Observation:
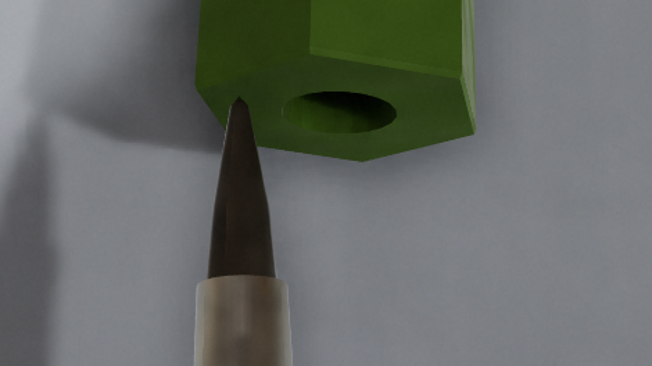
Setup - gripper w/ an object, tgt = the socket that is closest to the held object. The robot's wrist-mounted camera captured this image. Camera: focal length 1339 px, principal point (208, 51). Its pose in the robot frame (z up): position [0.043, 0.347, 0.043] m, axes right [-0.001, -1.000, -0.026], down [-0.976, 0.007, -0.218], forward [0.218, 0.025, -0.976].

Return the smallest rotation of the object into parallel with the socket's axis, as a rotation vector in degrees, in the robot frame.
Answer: [-1, 1, -4]
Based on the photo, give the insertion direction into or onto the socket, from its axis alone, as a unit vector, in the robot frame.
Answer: [0.98, -0.06, -0.20]
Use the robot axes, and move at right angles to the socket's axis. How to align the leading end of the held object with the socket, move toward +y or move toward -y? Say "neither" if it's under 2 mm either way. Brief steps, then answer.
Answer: Move to the right ≈ 8.9 mm, along [-0.06, -1.00, 0.03]
Move away from the viewer ≈ 6.1 mm, along [-0.20, -0.01, -0.98]
y: 8.9 × -1.0 + 6.1 × -0.01 = -9.0 mm
Answer: -y
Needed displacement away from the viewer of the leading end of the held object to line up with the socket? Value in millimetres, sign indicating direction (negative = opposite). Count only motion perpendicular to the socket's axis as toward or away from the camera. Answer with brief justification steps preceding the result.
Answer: Leading end at (239, 95), socket at (338, 113)
Gap along the axis ≈ 1.2 mm
Pushed straight in, it lands at (239, 83)
Its miss has a component of 25.7 px toward the viewer
Scale that way ≈ 4.2 px/mm
Offset = 25.7 / 4.2 = 6.1 mm
Answer: 6.1
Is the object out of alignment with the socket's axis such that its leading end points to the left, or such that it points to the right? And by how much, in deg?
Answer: Left, 4°
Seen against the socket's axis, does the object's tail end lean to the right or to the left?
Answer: Right
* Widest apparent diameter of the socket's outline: 115 px
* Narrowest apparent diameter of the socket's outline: 42 px
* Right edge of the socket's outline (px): (396, 115)
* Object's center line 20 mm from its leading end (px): (242, 324)
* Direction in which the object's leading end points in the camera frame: [0.00, -0.92, 0.39]
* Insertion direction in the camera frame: [0.06, -0.91, 0.40]
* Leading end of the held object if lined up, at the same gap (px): (338, 125)
